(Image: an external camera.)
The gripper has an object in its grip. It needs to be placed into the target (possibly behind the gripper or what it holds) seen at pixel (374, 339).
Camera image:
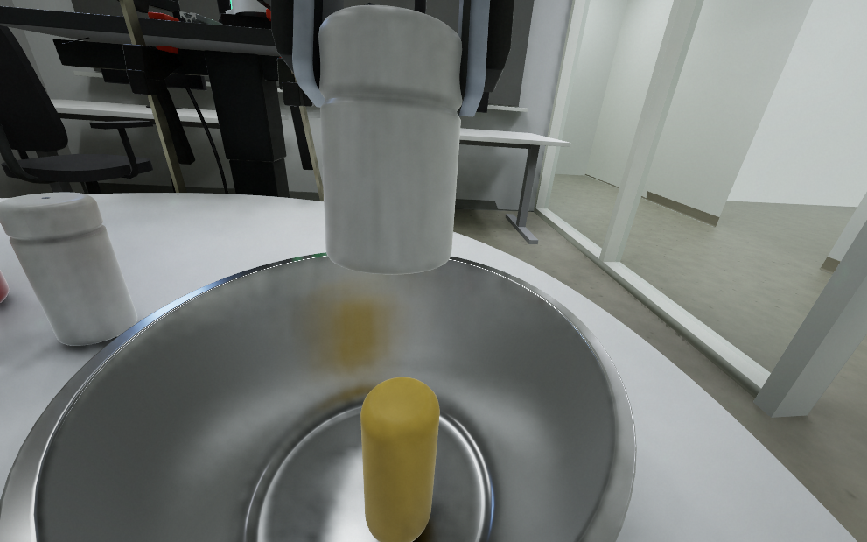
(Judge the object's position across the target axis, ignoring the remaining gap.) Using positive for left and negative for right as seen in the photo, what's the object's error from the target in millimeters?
-5 mm
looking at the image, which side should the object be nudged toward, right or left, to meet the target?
left
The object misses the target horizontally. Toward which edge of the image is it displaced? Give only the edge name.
right
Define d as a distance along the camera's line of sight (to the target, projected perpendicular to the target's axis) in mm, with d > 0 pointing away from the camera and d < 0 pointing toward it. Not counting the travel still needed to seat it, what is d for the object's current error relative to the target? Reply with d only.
5
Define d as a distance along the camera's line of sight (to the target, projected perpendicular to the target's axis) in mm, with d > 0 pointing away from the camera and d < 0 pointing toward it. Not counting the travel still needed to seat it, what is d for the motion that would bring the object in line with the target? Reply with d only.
-5
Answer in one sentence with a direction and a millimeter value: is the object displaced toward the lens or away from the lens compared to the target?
It is displaced 5 mm away from the lens.
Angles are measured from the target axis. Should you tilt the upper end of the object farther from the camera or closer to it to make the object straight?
closer
